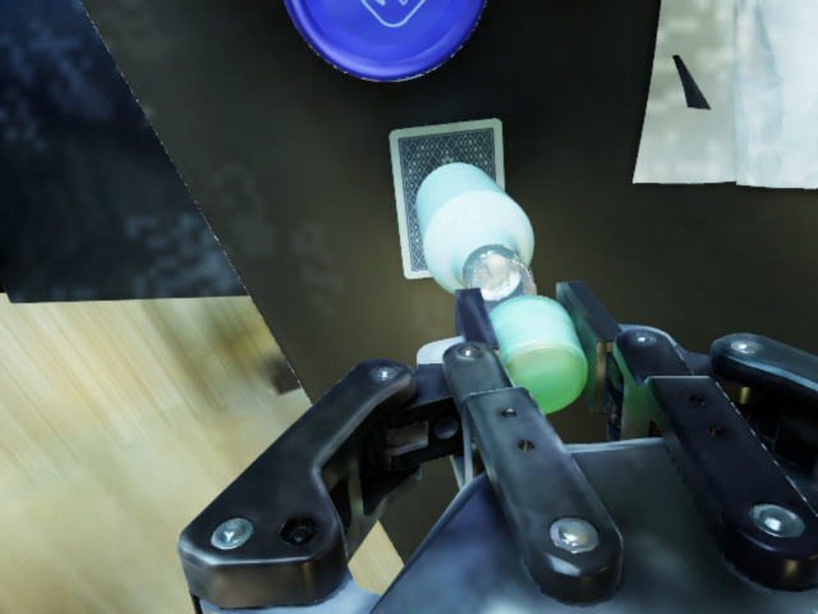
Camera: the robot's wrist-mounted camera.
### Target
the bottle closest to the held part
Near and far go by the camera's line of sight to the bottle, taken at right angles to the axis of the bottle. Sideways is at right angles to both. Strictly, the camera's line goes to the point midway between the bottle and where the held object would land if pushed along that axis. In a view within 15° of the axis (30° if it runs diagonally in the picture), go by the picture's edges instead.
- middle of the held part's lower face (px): (525, 333)
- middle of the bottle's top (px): (507, 302)
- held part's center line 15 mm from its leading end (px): (536, 367)
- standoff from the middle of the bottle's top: 28.6 mm
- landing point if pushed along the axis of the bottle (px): (506, 297)
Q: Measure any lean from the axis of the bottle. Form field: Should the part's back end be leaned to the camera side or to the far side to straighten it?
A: The back end should be leaned 9° to the camera side.
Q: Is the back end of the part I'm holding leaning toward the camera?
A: No.
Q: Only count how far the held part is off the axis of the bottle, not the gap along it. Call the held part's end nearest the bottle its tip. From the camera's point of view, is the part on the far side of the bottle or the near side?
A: The near side
